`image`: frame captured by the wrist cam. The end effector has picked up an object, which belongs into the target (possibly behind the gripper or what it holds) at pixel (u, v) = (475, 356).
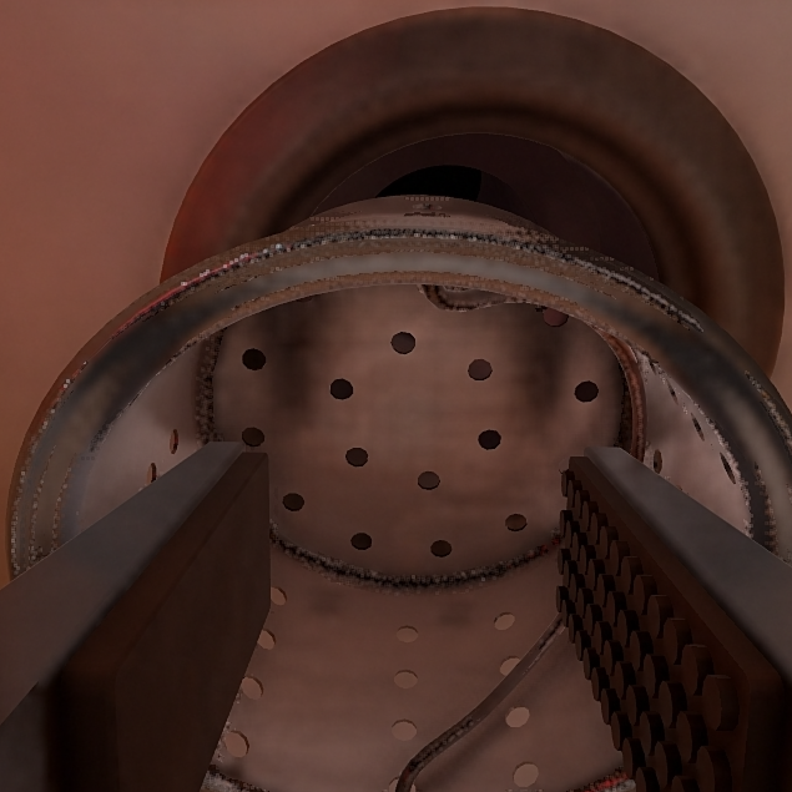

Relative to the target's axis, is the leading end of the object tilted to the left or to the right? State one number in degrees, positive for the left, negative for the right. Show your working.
Leading end at (416, 413)
30 mm back along its center line: (413, 542)
If it were straight, that would be at (431, 530)
The difference has a component of 20.8 px to the left
At about 9.01 px/mm, that's 20.8 / 9.01 = 2.3 mm
Its back end leans asin(2.3 / 30) = 4° that way, so its leading end points to the right
Answer: -4

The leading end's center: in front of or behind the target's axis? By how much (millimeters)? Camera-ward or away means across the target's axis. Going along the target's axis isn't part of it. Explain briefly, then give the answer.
Leading end at (416, 413), target at (475, 356)
Gap along the axis ≈ 31.1 mm
Pushed straight in, it lands at (406, 337)
Its miss has a component of 34.0 px toward the viewer
Scale that way ≈ 5.2 px/mm
Offset = 34.0 / 5.2 = 6.5 mm
Answer: In front, 6.5 mm

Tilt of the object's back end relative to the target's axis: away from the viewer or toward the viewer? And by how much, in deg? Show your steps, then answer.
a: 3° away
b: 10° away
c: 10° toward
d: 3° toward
If it were straight, the object would be seen about 26° from end-on
It's seen about 29° from end-on
Its back end leans 29 - 26 = 3° away from the viewer, so its leading end points toward the viewer
Answer: a

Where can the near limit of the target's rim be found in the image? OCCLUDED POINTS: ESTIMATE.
(419, 95)

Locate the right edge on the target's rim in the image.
(725, 297)

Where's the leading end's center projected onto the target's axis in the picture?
(501, 434)

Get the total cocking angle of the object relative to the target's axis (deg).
5°
